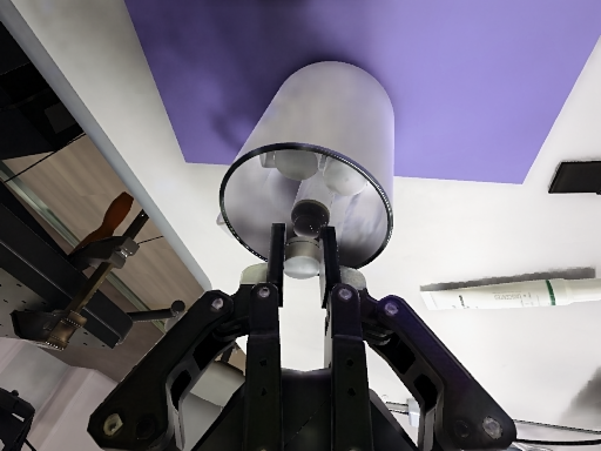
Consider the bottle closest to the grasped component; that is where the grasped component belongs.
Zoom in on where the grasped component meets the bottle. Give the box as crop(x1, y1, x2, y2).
crop(250, 180, 370, 300)
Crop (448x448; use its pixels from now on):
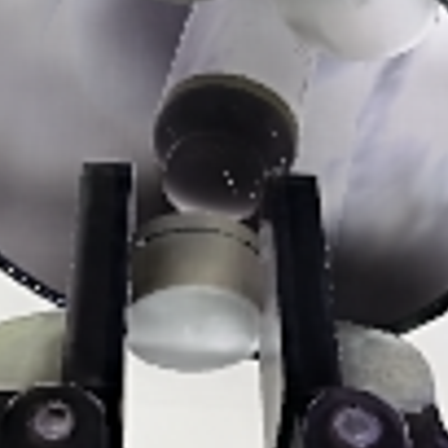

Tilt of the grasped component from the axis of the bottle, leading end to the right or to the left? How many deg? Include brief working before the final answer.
Leading end at (192, 257)
10 mm back along its center line: (193, 312)
If it were straight, that would be at (178, 310)
The difference has a component of 14.9 px to the right
At about 7.03 px/mm, that's 14.9 / 7.03 = 2.1 mm
Its tail end leans asin(2.1 / 10) = 12° that way, so its leading end points to the left
Answer: 12 degrees left
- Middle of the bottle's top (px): (211, 188)
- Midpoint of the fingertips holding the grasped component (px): (195, 214)
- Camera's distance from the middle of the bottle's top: 18.7 cm
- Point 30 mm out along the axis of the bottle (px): (170, 338)
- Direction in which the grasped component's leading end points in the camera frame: [0.00, -0.73, 0.69]

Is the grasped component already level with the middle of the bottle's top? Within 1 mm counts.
No
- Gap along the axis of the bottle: 16.1 mm
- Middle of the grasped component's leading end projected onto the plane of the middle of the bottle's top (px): (213, 181)
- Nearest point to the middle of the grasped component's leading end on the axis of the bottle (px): (190, 264)
